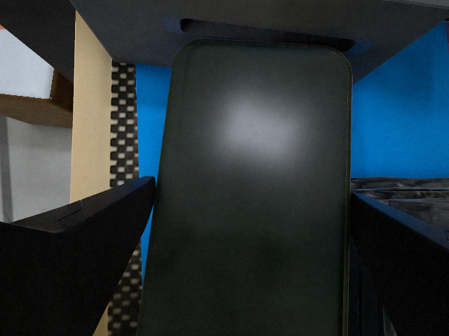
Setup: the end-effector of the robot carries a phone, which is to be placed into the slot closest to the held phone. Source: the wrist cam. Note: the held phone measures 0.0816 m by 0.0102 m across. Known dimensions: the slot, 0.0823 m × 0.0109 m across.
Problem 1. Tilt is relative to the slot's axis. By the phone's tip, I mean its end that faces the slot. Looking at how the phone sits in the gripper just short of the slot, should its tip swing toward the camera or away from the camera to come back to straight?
Its tip should swing 4.0° toward the camera.

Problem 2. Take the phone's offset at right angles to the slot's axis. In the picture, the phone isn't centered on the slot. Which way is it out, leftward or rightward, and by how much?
Leftward, 2.1 mm

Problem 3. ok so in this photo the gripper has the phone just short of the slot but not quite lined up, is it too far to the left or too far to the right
too far to the left

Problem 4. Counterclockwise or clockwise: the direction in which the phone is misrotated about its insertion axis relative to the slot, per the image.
counterclockwise

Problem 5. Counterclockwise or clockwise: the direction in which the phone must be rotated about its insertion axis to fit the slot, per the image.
clockwise
